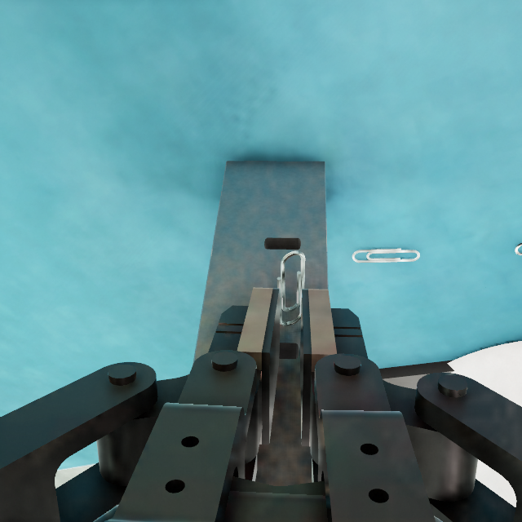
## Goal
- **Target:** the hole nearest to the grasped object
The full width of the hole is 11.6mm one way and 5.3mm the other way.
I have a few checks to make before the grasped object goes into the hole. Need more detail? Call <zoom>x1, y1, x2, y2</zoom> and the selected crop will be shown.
<zoom>220, 220, 390, 390</zoom>
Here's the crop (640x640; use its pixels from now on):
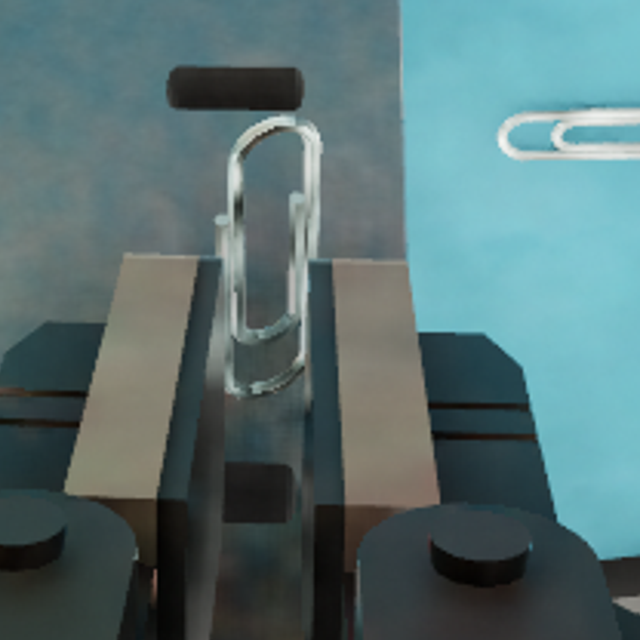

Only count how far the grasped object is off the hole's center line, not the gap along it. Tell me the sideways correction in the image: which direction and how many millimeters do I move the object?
Left, 4 mm

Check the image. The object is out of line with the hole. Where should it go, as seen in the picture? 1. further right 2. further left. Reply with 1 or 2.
2

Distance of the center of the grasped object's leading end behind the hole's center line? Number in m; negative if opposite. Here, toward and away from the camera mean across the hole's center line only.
0.007

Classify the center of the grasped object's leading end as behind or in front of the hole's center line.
Behind

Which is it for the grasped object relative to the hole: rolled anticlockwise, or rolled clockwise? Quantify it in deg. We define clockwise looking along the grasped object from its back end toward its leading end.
Anticlockwise, 23°

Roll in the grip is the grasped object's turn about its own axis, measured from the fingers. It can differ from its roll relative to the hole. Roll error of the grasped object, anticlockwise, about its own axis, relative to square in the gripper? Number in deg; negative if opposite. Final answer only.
23

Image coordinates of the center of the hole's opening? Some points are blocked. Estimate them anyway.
(215, 491)

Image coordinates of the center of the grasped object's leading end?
(266, 393)

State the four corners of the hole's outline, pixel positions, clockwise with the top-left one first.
(136, 460), (297, 463), (296, 524), (132, 520)

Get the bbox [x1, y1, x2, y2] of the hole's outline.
[132, 460, 297, 524]

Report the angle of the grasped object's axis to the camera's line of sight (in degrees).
38°

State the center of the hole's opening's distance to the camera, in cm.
16.5 cm

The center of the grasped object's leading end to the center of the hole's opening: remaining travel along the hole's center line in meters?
0.002 m

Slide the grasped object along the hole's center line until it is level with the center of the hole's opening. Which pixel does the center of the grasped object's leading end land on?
(267, 411)

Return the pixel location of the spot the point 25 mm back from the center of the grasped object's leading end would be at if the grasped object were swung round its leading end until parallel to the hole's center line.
(264, 154)

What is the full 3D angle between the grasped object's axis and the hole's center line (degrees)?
0°
